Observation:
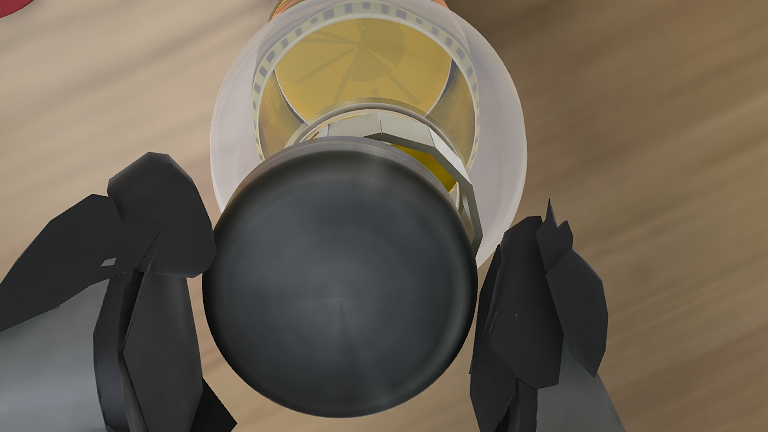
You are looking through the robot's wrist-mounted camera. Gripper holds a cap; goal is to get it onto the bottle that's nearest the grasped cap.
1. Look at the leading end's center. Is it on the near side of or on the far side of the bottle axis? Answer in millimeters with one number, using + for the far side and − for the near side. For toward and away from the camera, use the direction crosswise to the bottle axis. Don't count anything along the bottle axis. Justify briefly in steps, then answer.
Leading end at (341, 259), bottle at (378, 234)
Gap along the axis ≈ 6.0 mm
Pushed straight on, it lands at (342, 246)
Its miss has a component of 11.0 px to the far side
Scale that way ≈ 5.47 px/mm
Offset = 11.0 / 5.47 = 2.0 mm
Answer: 2.0

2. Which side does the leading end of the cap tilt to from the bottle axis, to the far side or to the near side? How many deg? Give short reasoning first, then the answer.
Leading end at (341, 259)
10 mm back along its center line: (341, 277)
If it were straight, that would be at (341, 283)
The difference has a component of 6.3 px to the near side
At about 5.97 px/mm, that's 6.3 / 5.97 = 1.1 mm
Its tail end leans asin(1.1 / 10) = 6° that way, so its leading end points to the far side
Answer: 6 degrees to the far side

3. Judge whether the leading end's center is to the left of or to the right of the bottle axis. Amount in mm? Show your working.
Leading end at (341, 259), bottle at (378, 234)
Gap along the axis ≈ 6.0 mm
Pushed straight on, it lands at (342, 246)
Its miss has a component of 37.1 px left
Scale that way ≈ 5.85 px/mm
Offset = 37.1 / 5.85 = 6.3 mm
Answer: 6.3 mm left
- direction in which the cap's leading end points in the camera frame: [-0.04, -0.23, 0.97]
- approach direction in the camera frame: [-0.04, -0.33, 0.94]
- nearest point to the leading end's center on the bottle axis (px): (379, 246)
